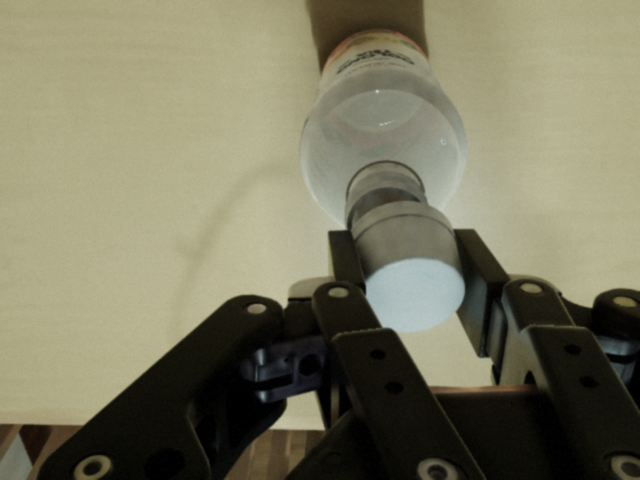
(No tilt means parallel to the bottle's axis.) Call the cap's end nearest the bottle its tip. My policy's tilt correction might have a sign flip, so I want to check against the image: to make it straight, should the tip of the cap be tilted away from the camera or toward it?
The tip should be tilted away from the camera.

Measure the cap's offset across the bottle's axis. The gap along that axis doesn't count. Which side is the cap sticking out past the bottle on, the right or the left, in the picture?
right

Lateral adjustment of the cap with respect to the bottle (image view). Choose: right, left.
Left

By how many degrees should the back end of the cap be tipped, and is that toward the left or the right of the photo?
4°, toward the left.

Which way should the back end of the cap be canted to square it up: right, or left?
It should be canted left.

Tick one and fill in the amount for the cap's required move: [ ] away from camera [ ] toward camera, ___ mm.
Toward camera, 5.1 mm

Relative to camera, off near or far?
Far
